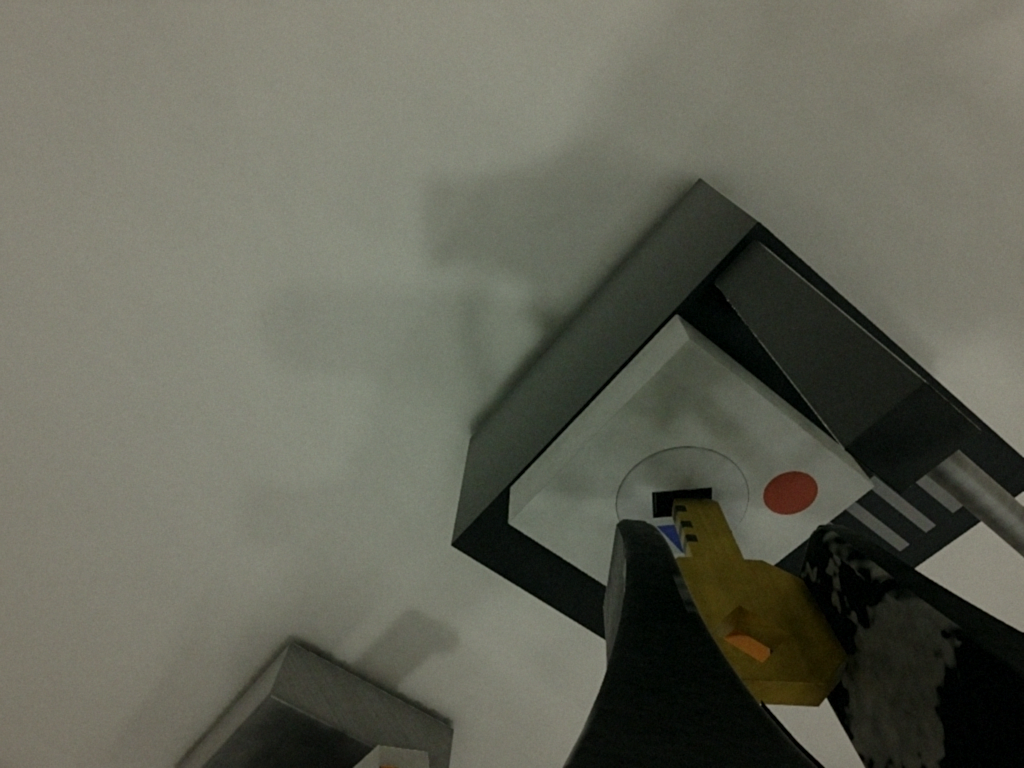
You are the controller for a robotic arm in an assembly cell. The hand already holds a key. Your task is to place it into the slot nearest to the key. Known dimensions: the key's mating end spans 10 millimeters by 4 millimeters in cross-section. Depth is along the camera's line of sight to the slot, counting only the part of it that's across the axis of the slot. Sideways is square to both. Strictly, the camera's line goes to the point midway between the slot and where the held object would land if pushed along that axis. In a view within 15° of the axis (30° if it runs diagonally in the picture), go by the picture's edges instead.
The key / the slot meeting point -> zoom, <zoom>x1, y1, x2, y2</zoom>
<zoom>580, 430, 790, 640</zoom>
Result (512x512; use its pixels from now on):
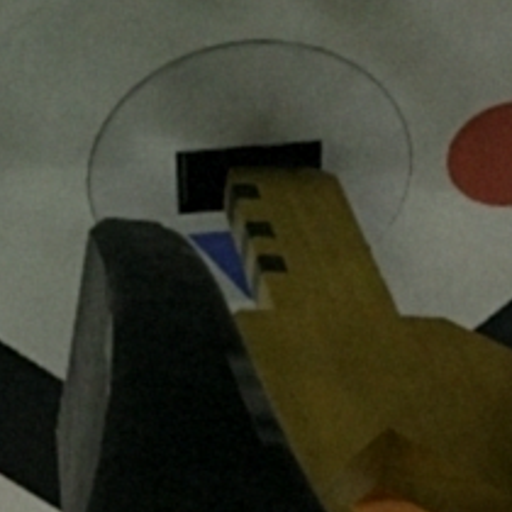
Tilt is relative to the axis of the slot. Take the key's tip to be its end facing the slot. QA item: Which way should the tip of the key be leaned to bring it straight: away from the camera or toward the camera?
The tip should be leaned 5° toward the camera.
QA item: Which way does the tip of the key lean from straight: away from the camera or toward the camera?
The tip leans 5° away from the camera.
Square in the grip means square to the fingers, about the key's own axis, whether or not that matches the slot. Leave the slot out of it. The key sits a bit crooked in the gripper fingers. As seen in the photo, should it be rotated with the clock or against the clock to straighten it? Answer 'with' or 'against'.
with
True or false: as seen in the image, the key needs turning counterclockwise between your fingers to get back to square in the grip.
False
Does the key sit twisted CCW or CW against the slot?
It sits twisted 8° CW.
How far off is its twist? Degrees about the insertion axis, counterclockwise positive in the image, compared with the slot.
-8
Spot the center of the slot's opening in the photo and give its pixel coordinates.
[248, 177]
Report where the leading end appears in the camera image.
[273, 175]
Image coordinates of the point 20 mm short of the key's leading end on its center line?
[324, 305]
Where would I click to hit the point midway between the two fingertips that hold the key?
[356, 340]
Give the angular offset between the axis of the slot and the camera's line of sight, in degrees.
38
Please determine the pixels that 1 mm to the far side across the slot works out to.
8.7
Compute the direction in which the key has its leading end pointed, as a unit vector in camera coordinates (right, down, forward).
[0.05, -0.36, 0.93]
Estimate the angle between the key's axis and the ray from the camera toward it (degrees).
33
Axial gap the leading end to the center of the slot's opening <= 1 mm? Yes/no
yes
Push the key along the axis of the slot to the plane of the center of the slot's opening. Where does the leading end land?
[272, 172]
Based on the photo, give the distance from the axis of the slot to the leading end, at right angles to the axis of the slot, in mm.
2.2
